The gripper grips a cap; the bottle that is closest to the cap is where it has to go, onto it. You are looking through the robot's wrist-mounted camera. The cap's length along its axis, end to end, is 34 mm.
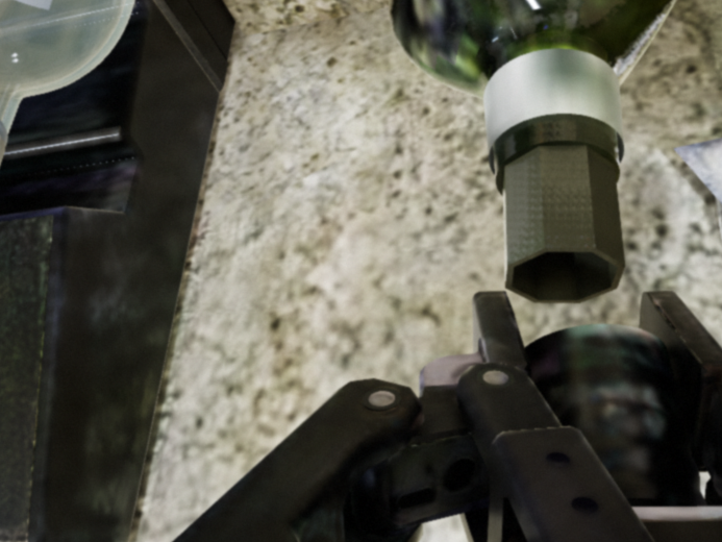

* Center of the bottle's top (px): [563, 277]
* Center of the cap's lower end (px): [588, 367]
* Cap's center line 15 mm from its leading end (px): [600, 436]
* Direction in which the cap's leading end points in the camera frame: [0.00, -0.79, 0.61]
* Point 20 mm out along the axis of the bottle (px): [569, 365]
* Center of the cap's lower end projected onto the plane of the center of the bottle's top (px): [581, 279]
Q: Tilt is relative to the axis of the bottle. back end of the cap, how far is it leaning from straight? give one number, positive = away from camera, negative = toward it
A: -8.0°
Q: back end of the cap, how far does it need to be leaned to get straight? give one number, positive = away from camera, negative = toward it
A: +8.0°
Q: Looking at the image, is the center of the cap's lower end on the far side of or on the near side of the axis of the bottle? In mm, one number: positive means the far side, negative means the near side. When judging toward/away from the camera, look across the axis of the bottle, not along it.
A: 1.5
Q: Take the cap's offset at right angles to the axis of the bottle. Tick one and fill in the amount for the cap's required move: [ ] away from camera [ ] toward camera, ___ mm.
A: Toward camera, 1.5 mm
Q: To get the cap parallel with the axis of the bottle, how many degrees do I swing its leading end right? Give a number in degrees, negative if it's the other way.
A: 4.8
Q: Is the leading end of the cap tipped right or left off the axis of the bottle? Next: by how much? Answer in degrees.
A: 4.8° left
